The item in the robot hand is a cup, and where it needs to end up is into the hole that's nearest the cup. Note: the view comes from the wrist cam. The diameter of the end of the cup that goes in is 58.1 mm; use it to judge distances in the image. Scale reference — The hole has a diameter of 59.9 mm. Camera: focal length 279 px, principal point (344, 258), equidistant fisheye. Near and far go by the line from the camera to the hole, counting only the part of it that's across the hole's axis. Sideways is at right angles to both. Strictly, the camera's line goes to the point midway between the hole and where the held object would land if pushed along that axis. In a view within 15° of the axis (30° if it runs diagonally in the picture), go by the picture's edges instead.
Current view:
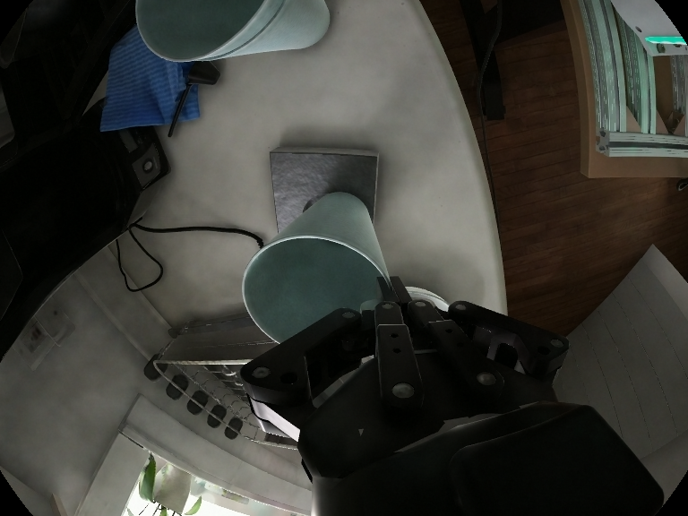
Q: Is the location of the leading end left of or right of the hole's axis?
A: right
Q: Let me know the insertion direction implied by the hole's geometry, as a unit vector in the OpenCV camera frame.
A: [0.19, -0.57, 0.80]
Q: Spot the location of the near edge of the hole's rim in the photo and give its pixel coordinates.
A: (342, 196)
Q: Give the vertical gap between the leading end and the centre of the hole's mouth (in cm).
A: 0.50 cm
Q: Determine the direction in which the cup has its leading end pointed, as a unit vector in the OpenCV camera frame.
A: [0.10, -0.50, 0.86]
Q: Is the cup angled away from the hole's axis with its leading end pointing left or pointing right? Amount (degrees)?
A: left, 3°
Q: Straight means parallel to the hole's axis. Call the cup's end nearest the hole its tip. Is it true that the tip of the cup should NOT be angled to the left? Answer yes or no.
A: yes
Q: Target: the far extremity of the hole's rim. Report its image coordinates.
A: (320, 243)
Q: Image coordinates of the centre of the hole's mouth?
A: (330, 221)
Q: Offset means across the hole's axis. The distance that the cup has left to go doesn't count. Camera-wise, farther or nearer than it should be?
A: Nearer
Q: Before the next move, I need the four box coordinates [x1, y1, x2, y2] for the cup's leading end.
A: [312, 191, 369, 244]
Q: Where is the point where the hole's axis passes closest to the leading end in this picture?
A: (329, 223)
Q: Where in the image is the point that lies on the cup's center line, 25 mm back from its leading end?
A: (337, 229)
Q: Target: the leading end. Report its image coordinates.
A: (340, 219)
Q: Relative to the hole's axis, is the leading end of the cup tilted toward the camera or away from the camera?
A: away
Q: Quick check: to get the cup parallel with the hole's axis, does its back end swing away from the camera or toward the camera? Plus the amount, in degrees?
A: away, 7°
